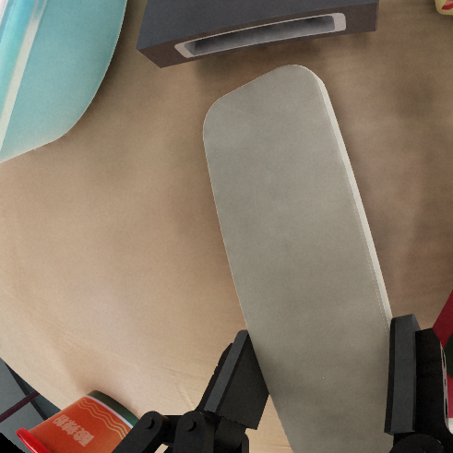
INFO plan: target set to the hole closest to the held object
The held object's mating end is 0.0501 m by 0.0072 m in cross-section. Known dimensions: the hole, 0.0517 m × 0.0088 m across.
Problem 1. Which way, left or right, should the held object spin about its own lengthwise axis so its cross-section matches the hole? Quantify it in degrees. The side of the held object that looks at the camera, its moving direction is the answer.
Right, 15.6°
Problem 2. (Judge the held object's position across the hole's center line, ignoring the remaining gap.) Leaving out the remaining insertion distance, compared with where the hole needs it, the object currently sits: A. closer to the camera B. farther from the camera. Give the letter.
B
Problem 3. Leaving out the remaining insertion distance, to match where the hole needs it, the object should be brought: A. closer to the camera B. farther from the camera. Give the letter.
A
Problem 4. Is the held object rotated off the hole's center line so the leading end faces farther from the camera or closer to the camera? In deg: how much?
Farther, 3.0°
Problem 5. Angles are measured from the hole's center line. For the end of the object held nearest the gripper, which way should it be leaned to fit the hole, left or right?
left
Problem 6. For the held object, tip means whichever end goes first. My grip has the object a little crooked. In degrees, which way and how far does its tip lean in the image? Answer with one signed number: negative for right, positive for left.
11.3°
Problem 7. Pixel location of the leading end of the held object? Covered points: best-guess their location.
[251, 84]
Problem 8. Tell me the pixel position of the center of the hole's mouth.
[256, 35]
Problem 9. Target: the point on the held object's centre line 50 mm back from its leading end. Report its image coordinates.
[285, 221]
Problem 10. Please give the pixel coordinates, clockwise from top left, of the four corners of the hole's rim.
[181, 43], [333, 14], [335, 30], [193, 55]
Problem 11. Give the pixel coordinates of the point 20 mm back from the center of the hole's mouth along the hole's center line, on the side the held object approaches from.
[256, 90]
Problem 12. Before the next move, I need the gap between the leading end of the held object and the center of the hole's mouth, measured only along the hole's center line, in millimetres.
9.9 mm
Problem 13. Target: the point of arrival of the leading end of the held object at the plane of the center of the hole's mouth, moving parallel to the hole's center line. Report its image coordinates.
[251, 61]
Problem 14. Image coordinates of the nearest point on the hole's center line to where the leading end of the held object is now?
[256, 61]
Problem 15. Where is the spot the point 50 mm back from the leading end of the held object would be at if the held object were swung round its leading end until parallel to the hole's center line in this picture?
[255, 225]
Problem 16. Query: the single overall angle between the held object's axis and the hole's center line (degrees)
11.7°
